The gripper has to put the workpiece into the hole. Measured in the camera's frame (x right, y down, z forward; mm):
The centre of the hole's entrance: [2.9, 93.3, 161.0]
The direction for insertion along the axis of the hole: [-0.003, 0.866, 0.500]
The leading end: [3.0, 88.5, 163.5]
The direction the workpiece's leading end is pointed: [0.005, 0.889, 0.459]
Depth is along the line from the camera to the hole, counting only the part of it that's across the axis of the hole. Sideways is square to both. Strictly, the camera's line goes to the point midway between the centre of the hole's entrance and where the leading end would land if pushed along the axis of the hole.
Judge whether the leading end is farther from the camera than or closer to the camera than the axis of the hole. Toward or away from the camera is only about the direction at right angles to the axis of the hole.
farther
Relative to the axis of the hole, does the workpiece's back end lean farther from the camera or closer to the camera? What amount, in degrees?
farther, 3°
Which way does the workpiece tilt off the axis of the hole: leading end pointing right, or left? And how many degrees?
right, 1°
